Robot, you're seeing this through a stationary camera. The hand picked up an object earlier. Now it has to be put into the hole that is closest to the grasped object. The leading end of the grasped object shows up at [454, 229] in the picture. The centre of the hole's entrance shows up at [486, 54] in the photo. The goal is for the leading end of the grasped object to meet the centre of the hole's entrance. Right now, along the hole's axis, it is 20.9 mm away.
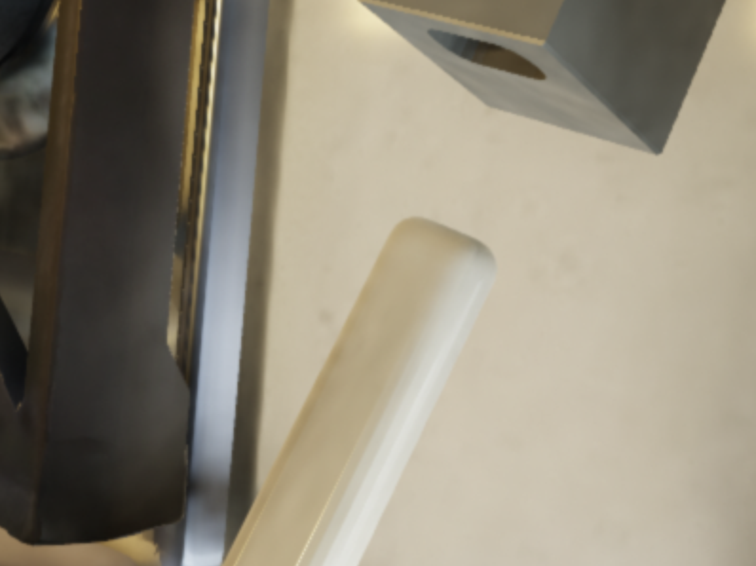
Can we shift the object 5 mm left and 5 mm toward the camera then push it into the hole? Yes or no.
Yes. It's already straight, so go ahead.
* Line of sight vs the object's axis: 86°
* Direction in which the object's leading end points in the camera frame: [0.42, -0.88, 0.20]
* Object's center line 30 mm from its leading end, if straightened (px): [349, 461]
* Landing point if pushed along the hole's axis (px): [522, 80]
